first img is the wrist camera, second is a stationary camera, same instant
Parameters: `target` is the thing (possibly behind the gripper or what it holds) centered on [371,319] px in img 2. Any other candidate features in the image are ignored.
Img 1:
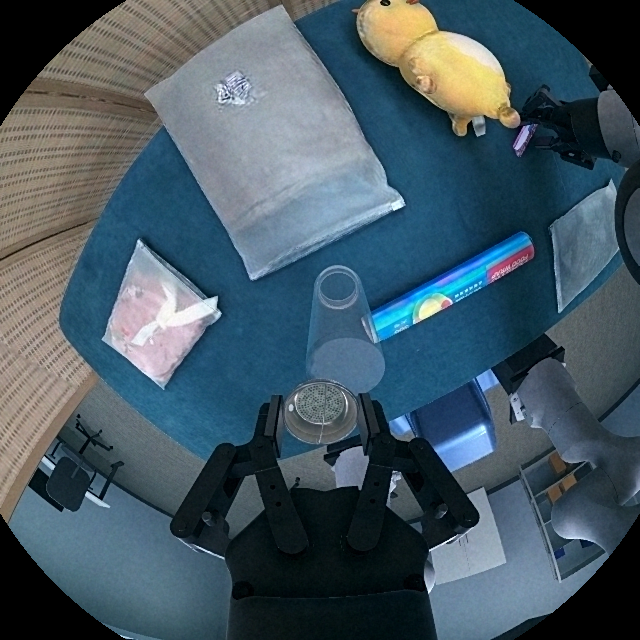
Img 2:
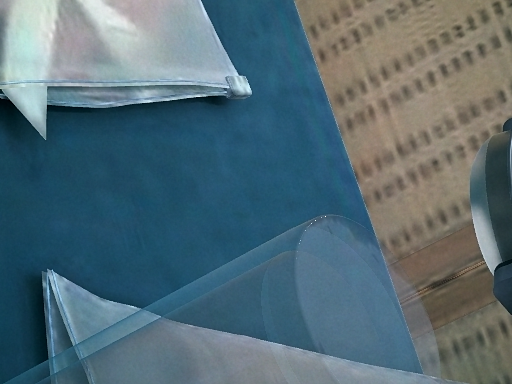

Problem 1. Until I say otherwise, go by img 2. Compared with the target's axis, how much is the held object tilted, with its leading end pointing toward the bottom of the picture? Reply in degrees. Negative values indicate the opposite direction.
-15
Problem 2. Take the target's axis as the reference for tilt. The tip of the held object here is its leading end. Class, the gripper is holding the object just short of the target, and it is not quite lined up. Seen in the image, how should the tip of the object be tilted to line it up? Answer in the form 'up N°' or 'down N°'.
down 15°
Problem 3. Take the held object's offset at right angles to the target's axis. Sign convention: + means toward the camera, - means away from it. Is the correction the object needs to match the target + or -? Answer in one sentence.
The correction is +.
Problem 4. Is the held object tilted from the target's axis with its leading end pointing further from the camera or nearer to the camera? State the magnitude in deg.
8 deg nearer
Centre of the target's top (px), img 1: (345, 370)
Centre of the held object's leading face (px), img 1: (320, 404)
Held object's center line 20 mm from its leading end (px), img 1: (321, 420)
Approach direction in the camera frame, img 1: [0.02, -0.50, 0.87]
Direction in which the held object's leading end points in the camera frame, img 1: [-0.03, -0.23, 0.97]
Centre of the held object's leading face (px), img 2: (490, 220)
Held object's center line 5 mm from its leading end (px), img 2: (507, 216)
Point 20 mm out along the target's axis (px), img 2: (427, 292)
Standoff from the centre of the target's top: 39.1 mm
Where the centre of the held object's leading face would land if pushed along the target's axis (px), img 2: (381, 274)
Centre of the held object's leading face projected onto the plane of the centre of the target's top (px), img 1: (321, 368)
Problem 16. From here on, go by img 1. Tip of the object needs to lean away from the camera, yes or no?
No
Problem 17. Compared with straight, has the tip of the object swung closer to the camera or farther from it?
farther
